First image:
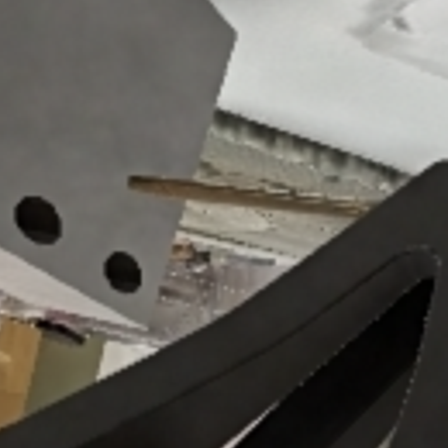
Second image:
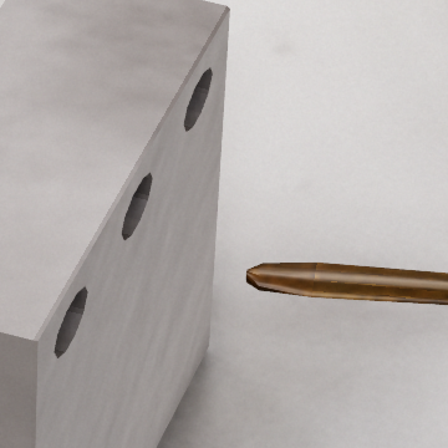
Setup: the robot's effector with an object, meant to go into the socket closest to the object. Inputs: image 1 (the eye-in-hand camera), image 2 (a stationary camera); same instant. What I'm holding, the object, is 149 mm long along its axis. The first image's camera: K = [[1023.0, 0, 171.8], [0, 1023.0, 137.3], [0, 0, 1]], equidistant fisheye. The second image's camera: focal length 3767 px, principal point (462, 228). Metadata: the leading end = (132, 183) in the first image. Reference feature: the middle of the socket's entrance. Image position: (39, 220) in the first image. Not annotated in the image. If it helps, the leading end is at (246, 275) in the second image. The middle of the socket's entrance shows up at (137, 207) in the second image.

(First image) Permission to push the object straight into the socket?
Not yet. Swing the object's tail end 12° to the far side, pivoting on its leading end. Shift the object 8.0 mm toward the bottom of the picture. Then slide it straight in.
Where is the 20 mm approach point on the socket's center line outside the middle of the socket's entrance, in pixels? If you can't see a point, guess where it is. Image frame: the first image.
(137, 236)
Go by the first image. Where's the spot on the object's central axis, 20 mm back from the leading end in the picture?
(226, 195)
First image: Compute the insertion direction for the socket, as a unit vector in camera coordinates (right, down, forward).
[-0.83, -0.07, 0.55]
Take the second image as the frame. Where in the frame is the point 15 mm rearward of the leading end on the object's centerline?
(351, 282)
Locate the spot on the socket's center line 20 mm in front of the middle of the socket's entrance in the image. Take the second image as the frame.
(272, 240)
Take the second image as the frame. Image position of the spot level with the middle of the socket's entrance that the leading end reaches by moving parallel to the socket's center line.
(136, 249)
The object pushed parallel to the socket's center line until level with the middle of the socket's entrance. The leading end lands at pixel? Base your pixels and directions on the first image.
(52, 173)
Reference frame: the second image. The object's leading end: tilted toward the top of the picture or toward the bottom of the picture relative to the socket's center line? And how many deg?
10° down
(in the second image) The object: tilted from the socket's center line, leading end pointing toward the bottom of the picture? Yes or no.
yes
